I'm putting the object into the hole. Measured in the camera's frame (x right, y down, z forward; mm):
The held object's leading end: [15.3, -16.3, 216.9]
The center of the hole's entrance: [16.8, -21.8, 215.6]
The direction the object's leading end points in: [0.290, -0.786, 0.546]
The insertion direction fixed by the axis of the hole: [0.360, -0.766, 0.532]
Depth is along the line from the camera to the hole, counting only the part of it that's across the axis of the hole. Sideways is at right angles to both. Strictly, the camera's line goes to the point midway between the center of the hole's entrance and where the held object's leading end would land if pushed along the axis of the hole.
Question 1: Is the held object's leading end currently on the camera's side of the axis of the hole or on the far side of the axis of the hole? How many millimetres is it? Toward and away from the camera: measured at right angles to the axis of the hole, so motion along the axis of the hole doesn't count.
4.1 mm to the far side
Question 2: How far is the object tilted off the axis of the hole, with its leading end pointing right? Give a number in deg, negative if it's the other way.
-4
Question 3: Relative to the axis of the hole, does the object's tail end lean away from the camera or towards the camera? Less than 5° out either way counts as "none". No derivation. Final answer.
none
